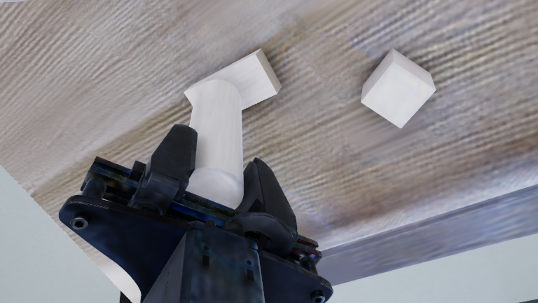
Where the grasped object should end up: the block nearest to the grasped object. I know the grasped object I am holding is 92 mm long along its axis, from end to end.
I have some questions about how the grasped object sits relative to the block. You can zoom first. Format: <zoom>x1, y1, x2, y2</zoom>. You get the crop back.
<zoom>40, 0, 310, 270</zoom>
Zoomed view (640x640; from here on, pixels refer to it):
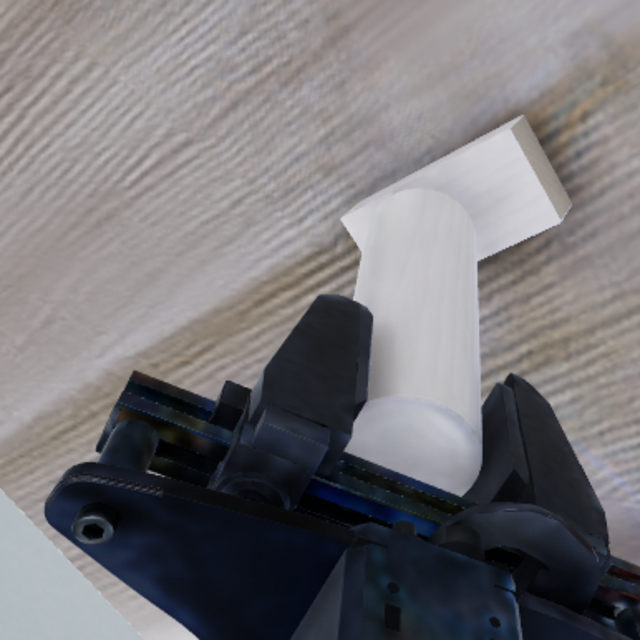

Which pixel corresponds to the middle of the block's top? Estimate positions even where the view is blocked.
x=446, y=220

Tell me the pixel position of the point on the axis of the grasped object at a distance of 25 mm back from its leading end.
x=417, y=285

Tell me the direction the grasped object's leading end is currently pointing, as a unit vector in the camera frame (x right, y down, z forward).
[-0.07, -0.56, 0.82]

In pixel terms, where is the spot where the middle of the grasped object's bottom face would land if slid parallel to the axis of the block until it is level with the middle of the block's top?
x=439, y=220

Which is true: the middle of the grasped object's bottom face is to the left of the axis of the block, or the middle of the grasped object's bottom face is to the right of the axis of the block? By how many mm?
left, 2.2 mm

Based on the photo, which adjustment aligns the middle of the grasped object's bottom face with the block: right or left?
right

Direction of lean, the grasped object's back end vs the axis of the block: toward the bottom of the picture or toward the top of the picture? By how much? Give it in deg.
down, 4.5 deg

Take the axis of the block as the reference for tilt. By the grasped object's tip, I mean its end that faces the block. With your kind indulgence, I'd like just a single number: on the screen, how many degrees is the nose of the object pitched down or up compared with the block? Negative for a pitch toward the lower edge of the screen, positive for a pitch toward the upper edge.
+4.5°

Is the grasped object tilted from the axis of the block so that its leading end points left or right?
left
